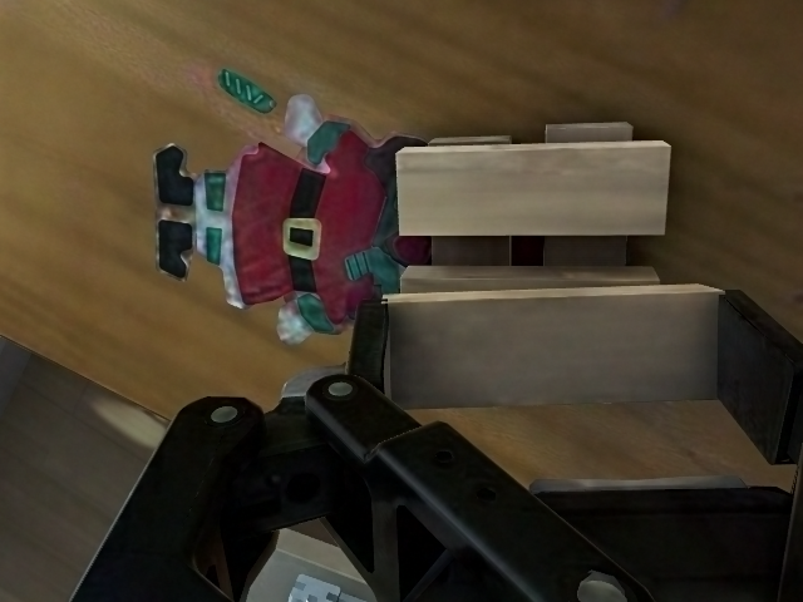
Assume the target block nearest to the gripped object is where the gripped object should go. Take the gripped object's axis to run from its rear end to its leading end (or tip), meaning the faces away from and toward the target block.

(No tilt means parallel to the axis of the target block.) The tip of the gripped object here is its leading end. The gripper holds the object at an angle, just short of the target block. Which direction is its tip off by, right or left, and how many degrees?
Left, 10 degrees

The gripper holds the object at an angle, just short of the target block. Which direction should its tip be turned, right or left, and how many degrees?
Right, 10 degrees

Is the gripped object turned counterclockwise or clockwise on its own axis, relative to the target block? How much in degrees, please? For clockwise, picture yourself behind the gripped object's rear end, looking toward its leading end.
0°

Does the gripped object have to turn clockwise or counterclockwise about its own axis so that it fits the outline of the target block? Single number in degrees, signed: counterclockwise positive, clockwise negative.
0

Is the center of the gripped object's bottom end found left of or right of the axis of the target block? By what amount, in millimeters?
Right, 4.2 mm

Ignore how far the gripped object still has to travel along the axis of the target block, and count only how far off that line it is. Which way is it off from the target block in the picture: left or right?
Right

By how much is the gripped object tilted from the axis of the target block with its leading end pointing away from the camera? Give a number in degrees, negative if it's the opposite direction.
11

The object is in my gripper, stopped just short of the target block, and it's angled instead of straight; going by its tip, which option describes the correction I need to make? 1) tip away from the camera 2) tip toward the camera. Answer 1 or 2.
2

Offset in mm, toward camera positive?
9.1 mm

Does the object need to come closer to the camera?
No.
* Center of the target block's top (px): [525, 318]
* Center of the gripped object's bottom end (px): [540, 339]
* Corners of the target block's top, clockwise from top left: [398, 276], [661, 278], [655, 360], [402, 353]
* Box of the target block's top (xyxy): [398, 276, 661, 360]
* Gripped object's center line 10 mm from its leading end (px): [549, 347]
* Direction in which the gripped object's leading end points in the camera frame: [0.01, -0.13, 0.99]
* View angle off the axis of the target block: 20°
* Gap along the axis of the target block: 40.1 mm
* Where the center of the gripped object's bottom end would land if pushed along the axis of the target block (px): [540, 289]
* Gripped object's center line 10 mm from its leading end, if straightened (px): [541, 355]
